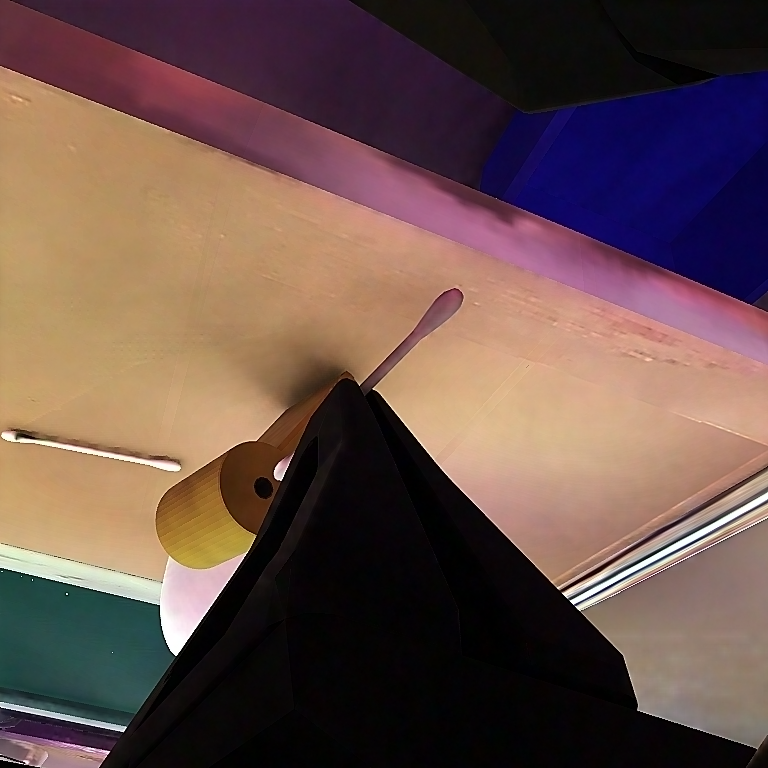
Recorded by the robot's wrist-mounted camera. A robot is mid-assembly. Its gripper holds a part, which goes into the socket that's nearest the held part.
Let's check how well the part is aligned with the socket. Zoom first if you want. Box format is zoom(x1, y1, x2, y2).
zoom(150, 420, 290, 560)
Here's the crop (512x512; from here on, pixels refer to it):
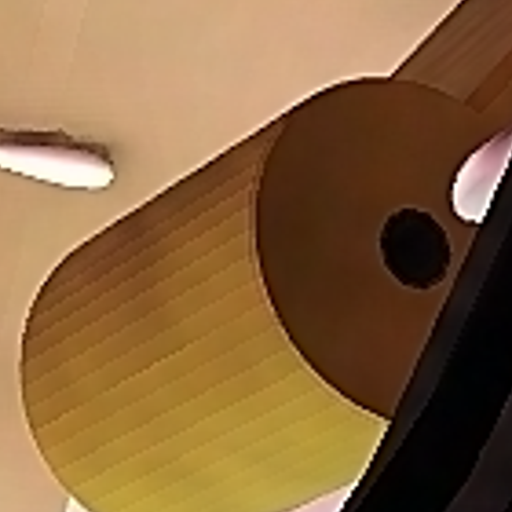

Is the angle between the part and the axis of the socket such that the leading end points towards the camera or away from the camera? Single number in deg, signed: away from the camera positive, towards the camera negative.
3

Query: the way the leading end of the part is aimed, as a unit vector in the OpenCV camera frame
[-0.54, 0.53, 0.65]

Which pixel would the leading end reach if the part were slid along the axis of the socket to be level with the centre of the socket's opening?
[324, 286]

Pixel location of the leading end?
[466, 208]

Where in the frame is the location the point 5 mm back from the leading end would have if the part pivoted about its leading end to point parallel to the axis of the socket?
[510, 183]

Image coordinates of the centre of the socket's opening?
[415, 248]

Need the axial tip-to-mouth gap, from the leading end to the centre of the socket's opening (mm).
18 mm

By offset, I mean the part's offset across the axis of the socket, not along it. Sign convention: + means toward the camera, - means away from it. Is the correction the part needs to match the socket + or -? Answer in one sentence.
The correction is -.

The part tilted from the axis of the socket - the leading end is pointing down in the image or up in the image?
Down

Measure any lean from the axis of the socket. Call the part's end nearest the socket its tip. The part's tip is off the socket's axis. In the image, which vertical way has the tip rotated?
Down

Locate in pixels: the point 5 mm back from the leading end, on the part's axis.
[500, 173]
